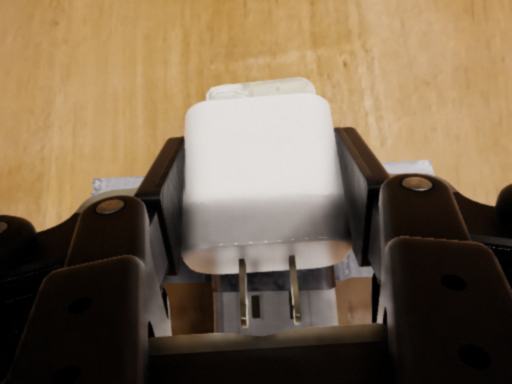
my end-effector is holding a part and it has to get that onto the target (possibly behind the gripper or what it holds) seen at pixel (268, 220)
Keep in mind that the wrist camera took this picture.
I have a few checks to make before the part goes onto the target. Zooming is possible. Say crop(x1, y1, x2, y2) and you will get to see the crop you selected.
crop(160, 60, 420, 320)
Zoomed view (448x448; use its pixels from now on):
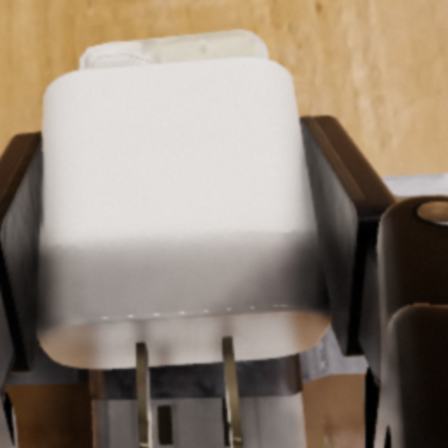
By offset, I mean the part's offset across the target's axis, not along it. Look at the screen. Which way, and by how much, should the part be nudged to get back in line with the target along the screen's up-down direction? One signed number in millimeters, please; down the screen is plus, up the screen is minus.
+3.0 mm
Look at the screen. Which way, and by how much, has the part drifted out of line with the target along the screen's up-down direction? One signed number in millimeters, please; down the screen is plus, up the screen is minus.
-3.0 mm
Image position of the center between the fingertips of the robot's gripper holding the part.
(174, 175)
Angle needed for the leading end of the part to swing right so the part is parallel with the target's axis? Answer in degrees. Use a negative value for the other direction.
3
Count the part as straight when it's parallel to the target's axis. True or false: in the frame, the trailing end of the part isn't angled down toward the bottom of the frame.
True
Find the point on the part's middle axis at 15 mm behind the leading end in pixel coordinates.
(175, 215)
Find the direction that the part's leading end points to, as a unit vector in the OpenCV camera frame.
[0.05, 0.42, 0.91]
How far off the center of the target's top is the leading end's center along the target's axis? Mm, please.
Can't tell exactly from nearly end-on: probably 8 to 22 mm. A side view would settle it.
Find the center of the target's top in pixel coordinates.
(186, 277)
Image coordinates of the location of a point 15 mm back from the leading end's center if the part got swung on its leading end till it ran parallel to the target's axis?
(170, 234)
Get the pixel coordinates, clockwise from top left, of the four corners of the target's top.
(87, 170), (275, 155), (296, 396), (92, 405)
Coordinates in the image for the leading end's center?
(179, 251)
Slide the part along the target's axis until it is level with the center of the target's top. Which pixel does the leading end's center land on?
(184, 262)
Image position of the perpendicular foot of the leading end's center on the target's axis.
(181, 267)
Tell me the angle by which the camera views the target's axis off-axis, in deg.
9
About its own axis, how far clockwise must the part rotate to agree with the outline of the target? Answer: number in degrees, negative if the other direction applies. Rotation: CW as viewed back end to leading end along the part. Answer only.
1
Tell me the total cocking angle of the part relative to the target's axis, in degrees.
12
